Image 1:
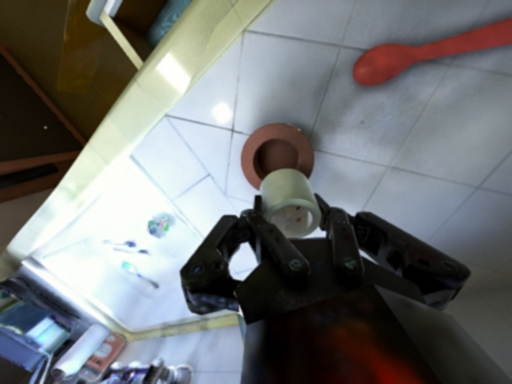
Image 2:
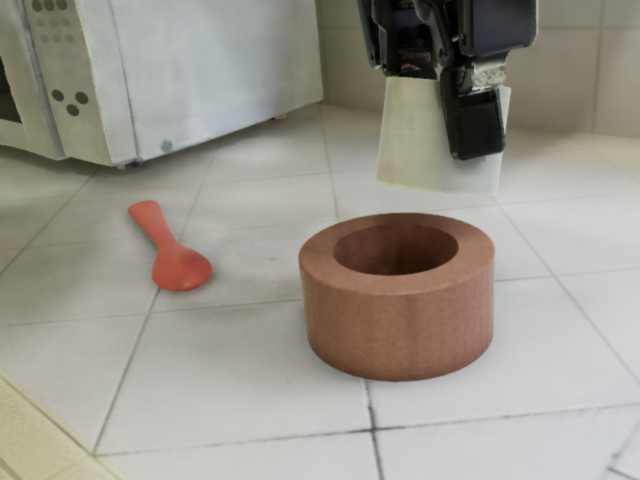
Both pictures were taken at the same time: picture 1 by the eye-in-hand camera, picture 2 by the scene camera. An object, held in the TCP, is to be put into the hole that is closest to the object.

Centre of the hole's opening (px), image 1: (275,163)
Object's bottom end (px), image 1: (284,190)
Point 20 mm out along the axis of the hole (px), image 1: (274,167)
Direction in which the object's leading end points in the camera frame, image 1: [0.01, -0.62, 0.79]
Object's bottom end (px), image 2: (435,187)
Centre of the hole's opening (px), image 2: (394,247)
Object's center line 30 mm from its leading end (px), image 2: (443,122)
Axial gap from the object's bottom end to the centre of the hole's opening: 21.3 mm
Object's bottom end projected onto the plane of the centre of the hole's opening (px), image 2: (435,228)
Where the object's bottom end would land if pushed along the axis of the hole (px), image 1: (284,183)
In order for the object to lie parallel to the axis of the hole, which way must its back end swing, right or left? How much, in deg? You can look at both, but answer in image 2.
Left, 9 degrees
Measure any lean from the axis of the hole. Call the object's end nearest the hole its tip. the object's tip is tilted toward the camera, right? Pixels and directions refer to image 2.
yes
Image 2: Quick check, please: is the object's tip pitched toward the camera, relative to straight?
Yes
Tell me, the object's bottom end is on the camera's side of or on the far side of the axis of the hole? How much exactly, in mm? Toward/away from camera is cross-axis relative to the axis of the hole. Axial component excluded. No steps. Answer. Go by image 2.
Far side, 20.6 mm
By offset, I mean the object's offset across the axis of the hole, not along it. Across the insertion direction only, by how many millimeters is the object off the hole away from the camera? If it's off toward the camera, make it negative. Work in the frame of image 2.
+20.6 mm
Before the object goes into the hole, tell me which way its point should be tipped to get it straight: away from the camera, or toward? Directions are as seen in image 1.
Away
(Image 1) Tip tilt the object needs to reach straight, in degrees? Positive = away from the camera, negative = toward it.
+12°
